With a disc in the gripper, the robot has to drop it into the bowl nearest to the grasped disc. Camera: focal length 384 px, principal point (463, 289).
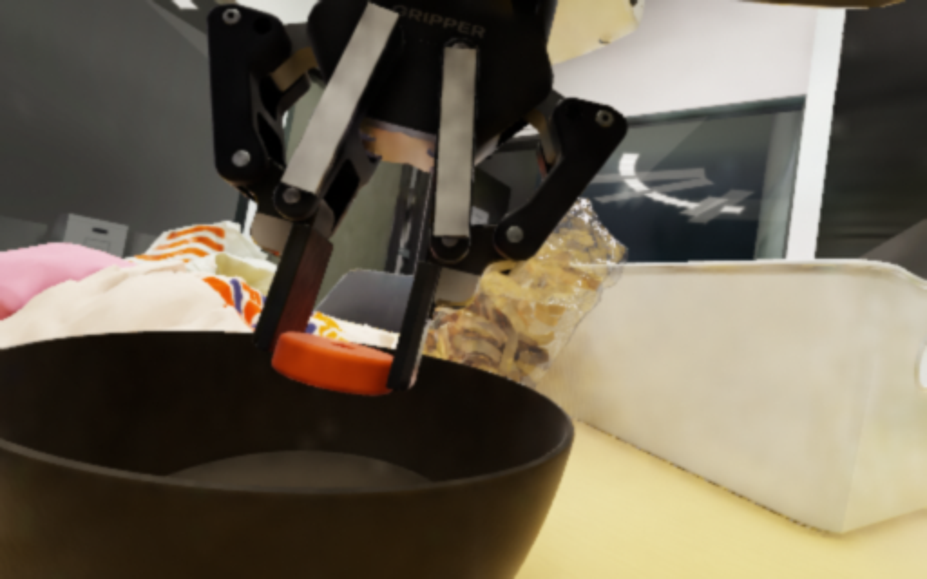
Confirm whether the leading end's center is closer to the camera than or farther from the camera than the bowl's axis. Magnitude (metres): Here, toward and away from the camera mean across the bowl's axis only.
Can't tell exactly from this view: somewhere between 0.0260 m closer and 0.0130 m closer. I'd look again from closer, or from another side.
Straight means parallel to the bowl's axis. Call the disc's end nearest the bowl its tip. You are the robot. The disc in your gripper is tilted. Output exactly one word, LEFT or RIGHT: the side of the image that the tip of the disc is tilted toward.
LEFT
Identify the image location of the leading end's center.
(333, 378)
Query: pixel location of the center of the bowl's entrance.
(330, 371)
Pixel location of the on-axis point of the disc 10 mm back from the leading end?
(343, 346)
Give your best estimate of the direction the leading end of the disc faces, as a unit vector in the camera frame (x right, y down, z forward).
[-0.26, 0.96, -0.11]
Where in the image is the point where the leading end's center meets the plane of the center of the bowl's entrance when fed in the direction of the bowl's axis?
(332, 386)
